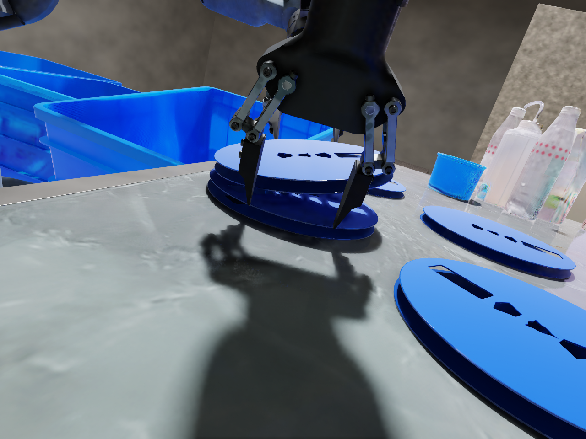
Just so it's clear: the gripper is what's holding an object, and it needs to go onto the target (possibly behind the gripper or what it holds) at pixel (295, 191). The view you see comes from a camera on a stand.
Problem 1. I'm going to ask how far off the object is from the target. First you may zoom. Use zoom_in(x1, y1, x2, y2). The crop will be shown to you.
zoom_in(110, 0, 460, 350)
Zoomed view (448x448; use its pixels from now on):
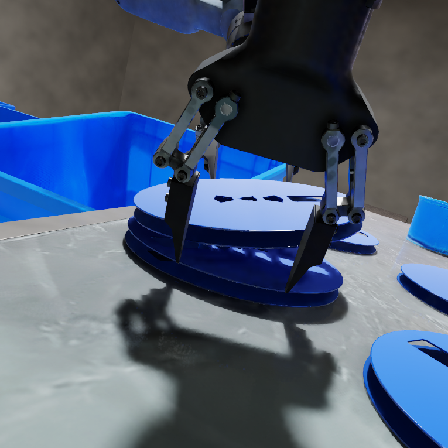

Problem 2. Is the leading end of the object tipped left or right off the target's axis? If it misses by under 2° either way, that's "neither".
Right

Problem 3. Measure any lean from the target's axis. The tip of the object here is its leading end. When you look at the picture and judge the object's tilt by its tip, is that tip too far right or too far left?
The tip is too far right.

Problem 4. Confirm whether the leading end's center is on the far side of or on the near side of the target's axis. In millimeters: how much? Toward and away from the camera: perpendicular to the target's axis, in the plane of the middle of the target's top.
Hard to tell from this view: probably between 10.0 mm to the near side and 4.0 mm to the far side. I'd look again from closer, or from another side.

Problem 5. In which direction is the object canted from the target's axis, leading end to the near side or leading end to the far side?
Far side

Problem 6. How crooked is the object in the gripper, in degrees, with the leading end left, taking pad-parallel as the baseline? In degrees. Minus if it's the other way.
0
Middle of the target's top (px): (237, 245)
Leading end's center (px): (247, 213)
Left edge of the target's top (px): (131, 215)
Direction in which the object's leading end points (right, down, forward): [-0.04, 0.92, 0.38]
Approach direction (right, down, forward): [-0.26, 0.91, 0.32]
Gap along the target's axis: 27.7 mm
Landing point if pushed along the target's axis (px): (238, 245)
